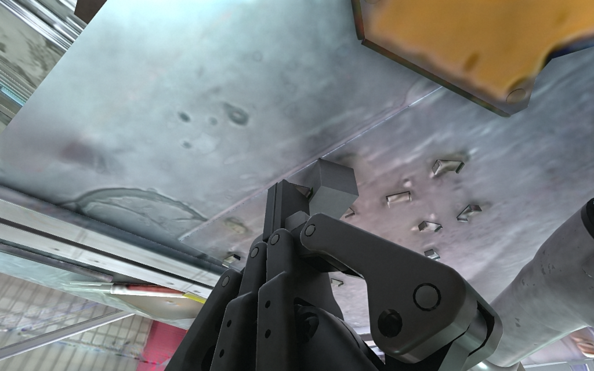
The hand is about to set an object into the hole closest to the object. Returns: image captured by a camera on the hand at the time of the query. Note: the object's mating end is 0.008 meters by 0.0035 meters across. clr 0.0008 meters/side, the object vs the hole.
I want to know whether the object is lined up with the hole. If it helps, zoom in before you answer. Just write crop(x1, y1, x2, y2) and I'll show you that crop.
crop(260, 160, 360, 260)
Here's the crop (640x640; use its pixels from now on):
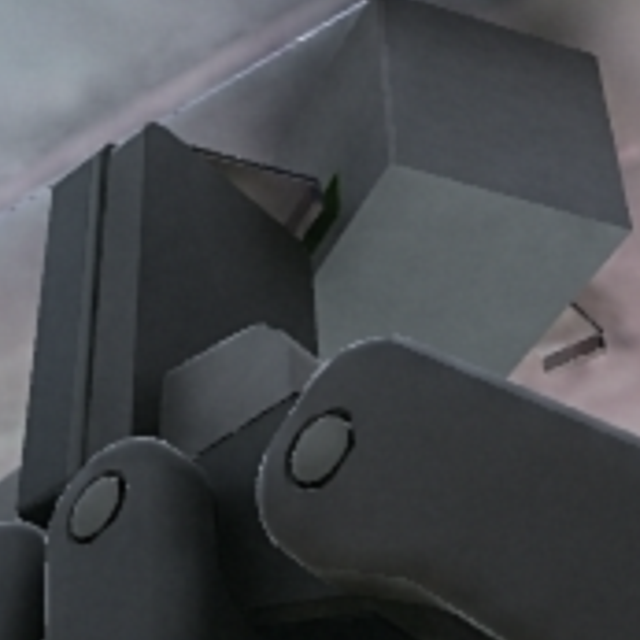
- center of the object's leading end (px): (303, 219)
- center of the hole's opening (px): (317, 224)
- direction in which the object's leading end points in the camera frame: [0.90, 0.24, 0.35]
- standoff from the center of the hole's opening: 3 mm
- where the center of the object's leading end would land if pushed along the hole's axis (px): (329, 226)
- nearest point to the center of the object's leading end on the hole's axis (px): (292, 217)
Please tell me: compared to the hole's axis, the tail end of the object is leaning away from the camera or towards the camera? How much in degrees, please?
towards, 5.1°
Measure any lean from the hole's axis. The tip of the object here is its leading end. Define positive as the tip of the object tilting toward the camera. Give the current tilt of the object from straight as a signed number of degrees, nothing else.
-5.1
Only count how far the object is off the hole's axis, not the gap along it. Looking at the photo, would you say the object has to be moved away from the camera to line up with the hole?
Yes
